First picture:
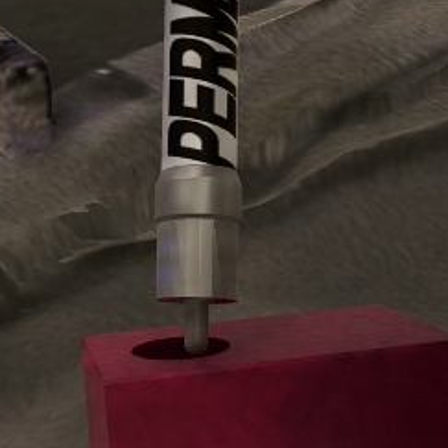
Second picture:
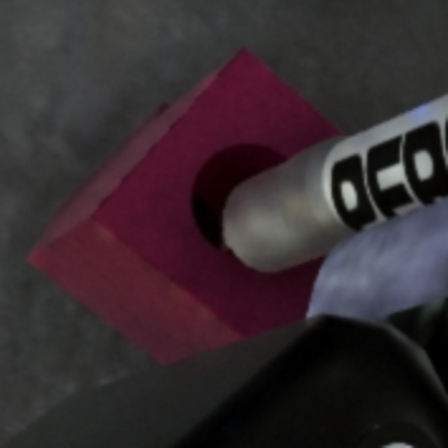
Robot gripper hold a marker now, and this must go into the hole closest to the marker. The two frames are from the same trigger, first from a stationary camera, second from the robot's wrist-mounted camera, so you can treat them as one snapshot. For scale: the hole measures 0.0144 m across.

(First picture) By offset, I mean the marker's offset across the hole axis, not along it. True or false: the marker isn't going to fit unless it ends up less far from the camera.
False

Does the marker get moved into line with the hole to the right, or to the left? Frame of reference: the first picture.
left

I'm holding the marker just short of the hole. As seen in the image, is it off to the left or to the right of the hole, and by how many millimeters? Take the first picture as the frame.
To the right, 2.1 mm

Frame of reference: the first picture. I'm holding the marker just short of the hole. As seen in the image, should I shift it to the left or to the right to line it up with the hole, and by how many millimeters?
To the left, 2.1 mm

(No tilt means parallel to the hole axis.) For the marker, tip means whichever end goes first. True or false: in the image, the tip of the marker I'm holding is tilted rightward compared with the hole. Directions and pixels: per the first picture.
False

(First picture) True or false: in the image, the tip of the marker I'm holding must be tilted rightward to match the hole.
True

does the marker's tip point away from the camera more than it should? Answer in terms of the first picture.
no

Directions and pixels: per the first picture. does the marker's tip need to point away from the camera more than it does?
yes

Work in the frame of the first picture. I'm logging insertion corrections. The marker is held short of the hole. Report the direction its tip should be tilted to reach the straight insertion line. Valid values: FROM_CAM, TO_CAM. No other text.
FROM_CAM
